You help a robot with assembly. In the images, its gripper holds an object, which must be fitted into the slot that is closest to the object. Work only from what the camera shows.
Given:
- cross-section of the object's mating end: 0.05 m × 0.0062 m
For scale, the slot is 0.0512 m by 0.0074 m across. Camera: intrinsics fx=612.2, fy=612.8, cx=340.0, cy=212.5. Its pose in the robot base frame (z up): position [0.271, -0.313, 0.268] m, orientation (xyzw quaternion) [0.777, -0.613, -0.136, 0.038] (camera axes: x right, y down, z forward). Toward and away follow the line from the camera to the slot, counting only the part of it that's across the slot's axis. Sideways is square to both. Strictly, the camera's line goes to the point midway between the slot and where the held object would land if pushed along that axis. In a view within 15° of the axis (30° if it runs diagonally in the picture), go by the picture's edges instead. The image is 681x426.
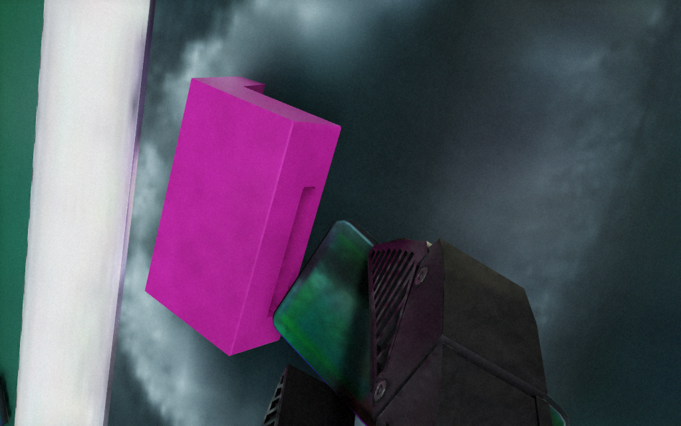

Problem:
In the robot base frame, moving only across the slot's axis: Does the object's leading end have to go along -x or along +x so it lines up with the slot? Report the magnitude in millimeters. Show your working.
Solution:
Move toward the bottom of the picture ≈ -2.0 mm, along [-0.89, 0.27, 0.37]
Move to the far side ≈ 0.4 mm, along [-0.45, -0.40, -0.80]
x: -2.0 × -0.89 + 0.4 × -0.45 = 1.6 mm
Answer: +x, 1.6 mm
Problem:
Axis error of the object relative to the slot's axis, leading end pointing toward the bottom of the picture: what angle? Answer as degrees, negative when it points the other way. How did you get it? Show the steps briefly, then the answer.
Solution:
Leading end at (306, 268)
20 mm back along its center line: (345, 307)
If it were straight, that would be at (349, 294)
The difference has a component of 13.4 px toward the bottom of the picture
At about 2.99 px/mm, that's 13.4 / 2.99 = 4.5 mm
Its tail end leans asin(4.5 / 20) = 13° that way, so its leading end points toward the top of the picture
Answer: -13
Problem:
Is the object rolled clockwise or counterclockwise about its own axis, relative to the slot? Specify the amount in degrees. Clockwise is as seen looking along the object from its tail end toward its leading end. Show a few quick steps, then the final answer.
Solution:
Across its leading end, its midline runs from (274, 316) to (340, 217)
Matched to the slot, that would run from (276, 315) to (338, 217)
So it's rolled about 3° clockwise
Answer: clockwise, 3 degrees
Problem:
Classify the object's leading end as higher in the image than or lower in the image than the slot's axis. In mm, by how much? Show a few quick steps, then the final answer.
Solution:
Leading end at (306, 268), slot at (291, 253)
Gap along the axis ≈ 9.1 mm
Pushed straight in, it lands at (288, 257)
Its miss has a component of 5.5 px toward the bottom of the picture
Scale that way ≈ 2.8 px/mm
Offset = 5.5 / 2.8 = 2.0 mm
Answer: lower, 2.0 mm
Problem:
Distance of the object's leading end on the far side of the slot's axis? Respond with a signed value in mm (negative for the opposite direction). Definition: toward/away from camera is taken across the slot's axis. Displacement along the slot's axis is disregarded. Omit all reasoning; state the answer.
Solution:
-0.4
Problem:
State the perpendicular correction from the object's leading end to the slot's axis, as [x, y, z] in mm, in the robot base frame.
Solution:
[1.6, -0.7, -1.1]
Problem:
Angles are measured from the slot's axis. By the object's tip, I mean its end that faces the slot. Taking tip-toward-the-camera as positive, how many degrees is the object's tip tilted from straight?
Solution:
12 degrees
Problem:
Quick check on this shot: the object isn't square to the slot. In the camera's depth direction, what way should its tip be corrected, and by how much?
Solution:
Away from the camera, 12°
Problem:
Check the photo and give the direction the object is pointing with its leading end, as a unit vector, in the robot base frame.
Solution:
[0.35, 0.86, -0.38]
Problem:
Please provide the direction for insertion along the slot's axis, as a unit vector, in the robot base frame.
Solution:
[0.06, 0.88, -0.48]
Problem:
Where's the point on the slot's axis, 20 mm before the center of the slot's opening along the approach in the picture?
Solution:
(332, 277)
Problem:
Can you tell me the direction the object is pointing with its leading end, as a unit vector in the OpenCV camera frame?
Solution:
[-0.69, -0.62, 0.37]
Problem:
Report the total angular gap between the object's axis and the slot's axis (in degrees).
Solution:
17 degrees
